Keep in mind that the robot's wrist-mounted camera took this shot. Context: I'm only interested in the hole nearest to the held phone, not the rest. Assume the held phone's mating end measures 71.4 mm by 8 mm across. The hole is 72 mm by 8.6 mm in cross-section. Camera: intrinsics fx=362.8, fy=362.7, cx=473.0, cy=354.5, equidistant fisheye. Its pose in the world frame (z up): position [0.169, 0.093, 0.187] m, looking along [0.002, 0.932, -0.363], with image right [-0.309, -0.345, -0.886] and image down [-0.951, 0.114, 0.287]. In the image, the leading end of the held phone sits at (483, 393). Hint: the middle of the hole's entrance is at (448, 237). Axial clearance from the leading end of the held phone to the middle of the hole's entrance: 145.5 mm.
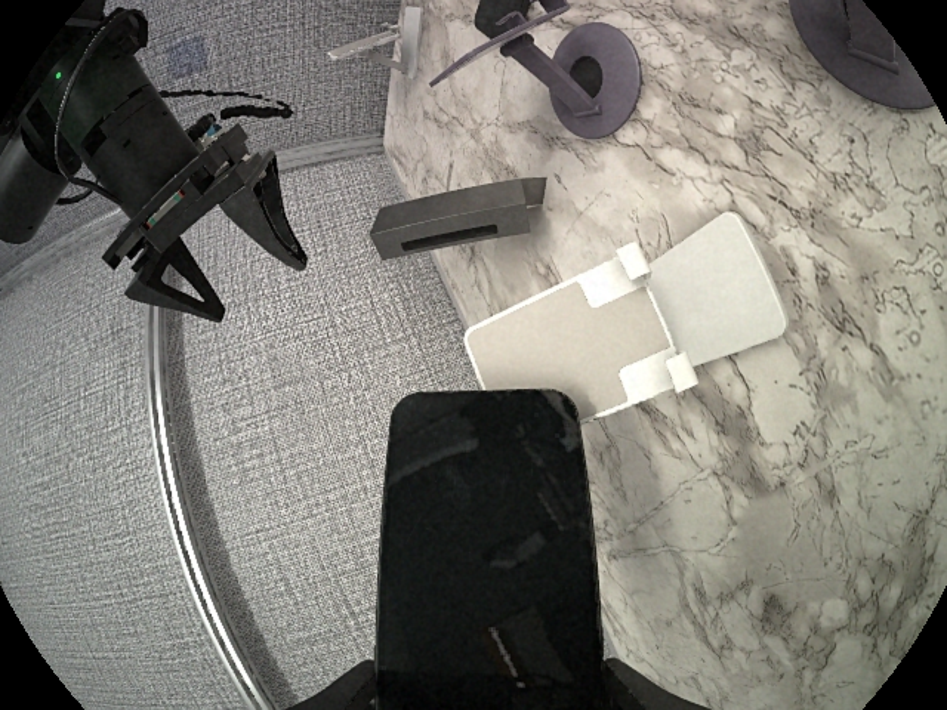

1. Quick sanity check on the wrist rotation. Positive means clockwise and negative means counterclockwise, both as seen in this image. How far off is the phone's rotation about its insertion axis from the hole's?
11°

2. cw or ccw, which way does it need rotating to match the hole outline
ccw

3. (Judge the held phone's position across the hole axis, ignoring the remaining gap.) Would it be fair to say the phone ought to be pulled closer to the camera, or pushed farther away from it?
pushed

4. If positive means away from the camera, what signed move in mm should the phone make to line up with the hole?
+30.5 mm

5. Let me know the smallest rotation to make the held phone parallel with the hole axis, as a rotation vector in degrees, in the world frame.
[0, 1, 1]

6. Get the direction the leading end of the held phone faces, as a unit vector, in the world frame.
[0.78, 0.45, -0.44]

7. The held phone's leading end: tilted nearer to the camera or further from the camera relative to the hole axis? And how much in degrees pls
nearer, 1°

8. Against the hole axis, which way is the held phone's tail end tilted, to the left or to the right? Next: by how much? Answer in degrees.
right, 1°
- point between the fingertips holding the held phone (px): (491, 680)

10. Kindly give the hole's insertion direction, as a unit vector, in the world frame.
[0.76, 0.46, -0.45]

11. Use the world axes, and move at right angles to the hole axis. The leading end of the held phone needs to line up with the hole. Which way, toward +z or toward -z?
+z
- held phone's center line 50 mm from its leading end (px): (486, 521)
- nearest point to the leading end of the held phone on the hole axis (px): (432, 424)
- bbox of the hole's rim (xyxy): [401, 225, 497, 250]
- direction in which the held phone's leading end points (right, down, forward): [-0.01, -0.81, 0.58]
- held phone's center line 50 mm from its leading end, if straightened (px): (484, 521)
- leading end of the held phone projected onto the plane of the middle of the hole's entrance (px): (481, 202)

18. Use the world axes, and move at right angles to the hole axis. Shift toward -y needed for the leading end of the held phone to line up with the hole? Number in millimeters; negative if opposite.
-32.0
